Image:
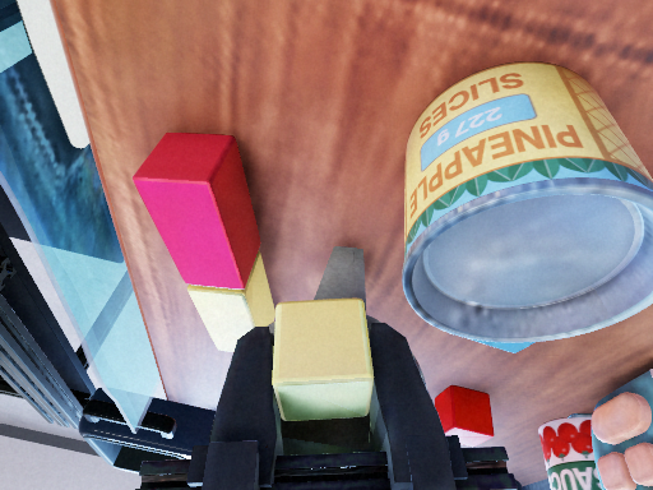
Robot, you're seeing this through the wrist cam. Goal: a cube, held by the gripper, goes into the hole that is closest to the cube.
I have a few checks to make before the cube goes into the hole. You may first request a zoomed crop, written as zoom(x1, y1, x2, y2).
zoom(230, 280, 430, 480)
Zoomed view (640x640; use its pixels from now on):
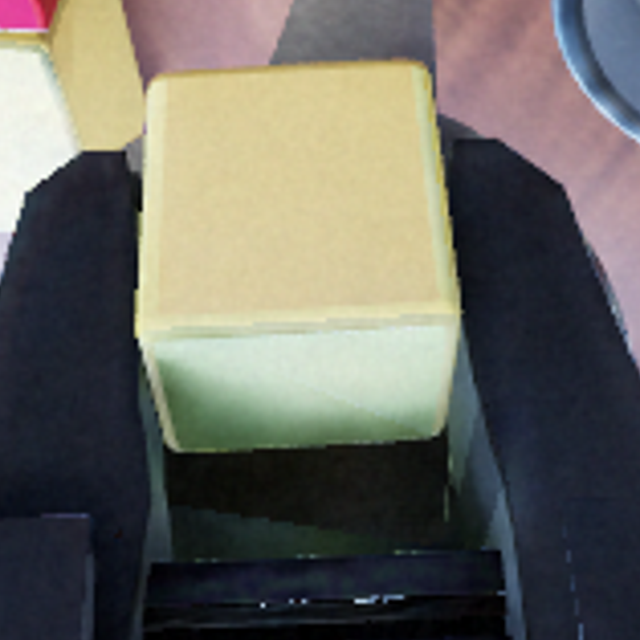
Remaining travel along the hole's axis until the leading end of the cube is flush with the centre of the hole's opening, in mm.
1 mm
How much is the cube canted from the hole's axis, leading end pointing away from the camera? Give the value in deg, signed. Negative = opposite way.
-1
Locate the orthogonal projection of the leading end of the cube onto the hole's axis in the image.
[303, 357]
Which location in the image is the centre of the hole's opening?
[304, 360]
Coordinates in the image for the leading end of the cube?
[300, 318]
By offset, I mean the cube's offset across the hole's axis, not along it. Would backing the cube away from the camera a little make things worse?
Yes
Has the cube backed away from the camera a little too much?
Yes
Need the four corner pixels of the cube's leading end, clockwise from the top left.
[175, 209], [415, 196], [444, 443], [166, 458]
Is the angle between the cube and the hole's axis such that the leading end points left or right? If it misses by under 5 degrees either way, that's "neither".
neither
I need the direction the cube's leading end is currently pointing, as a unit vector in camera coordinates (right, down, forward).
[0.02, 0.69, 0.72]
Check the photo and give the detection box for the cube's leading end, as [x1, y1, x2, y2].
[166, 196, 444, 458]
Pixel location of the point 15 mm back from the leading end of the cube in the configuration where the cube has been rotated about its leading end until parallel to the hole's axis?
[293, 257]
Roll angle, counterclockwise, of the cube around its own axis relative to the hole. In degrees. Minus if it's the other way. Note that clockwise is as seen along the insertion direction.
+12
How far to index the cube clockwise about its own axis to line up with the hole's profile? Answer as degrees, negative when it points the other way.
+12
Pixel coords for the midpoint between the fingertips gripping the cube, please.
[296, 198]
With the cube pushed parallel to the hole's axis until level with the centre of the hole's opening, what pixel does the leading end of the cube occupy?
[300, 321]
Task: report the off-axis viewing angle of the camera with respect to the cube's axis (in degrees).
25
